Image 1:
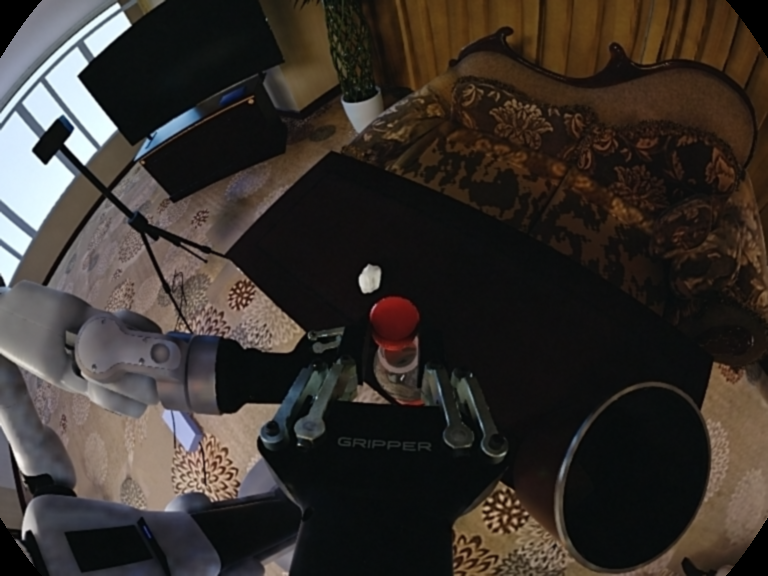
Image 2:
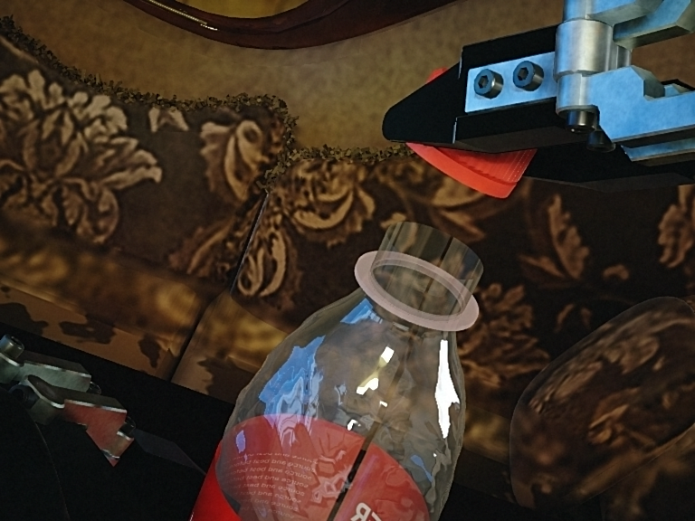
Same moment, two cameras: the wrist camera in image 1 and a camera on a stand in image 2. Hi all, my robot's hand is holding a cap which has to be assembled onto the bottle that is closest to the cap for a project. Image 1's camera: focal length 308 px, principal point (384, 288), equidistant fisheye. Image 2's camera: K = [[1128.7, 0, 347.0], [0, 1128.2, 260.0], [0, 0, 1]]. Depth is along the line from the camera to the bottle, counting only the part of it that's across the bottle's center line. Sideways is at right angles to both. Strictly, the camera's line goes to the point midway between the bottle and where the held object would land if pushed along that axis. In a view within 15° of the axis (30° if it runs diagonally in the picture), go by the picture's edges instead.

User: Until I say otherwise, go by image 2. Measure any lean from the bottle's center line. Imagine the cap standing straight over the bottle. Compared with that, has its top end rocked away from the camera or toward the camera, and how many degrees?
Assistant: Away from the camera, 8 degrees.
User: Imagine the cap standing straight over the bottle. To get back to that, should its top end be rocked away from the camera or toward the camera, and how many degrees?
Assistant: Toward the camera, 8 degrees.
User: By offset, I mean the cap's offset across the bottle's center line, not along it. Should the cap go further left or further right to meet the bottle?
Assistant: right
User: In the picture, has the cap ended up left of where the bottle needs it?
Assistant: Yes
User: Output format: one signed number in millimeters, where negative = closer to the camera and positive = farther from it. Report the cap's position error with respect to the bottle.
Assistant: 5.6
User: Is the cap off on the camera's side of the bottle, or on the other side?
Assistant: the other side
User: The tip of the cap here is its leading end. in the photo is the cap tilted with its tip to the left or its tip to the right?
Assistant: left
